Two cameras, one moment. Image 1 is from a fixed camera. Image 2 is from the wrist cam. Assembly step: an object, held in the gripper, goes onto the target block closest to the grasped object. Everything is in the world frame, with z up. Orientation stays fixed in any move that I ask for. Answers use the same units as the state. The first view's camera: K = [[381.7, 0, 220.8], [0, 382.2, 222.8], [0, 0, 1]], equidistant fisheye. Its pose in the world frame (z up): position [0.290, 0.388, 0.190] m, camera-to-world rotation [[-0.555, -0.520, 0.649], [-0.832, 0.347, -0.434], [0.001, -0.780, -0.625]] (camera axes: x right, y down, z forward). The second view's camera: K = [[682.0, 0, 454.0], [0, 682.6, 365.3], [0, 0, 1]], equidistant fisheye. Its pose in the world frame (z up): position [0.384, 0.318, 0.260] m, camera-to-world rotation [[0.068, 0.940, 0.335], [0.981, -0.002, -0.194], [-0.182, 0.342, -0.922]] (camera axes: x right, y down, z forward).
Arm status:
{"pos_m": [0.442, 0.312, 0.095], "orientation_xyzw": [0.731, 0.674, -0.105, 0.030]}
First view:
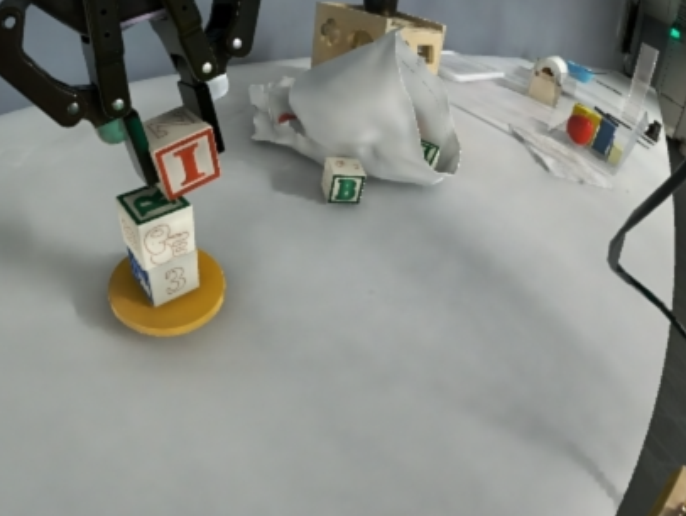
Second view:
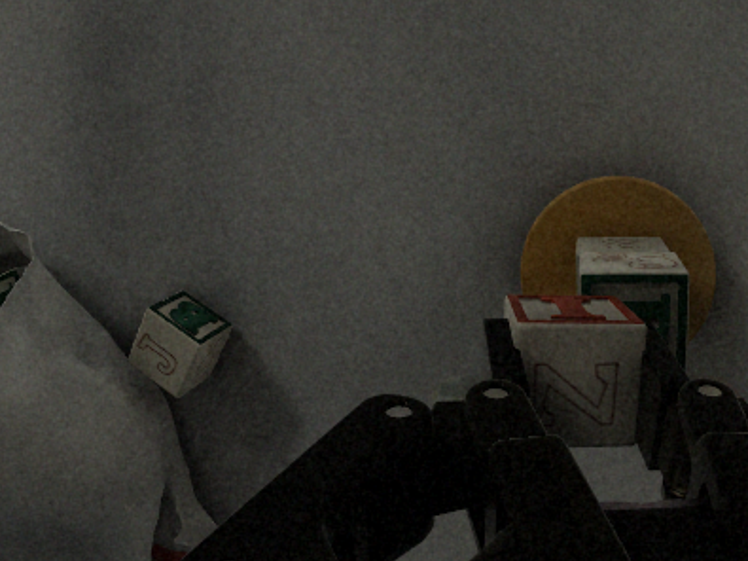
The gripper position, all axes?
[0.442, 0.312, 0.095]
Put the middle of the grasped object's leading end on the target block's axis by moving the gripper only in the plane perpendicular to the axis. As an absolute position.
[0.437, 0.333, 0.095]
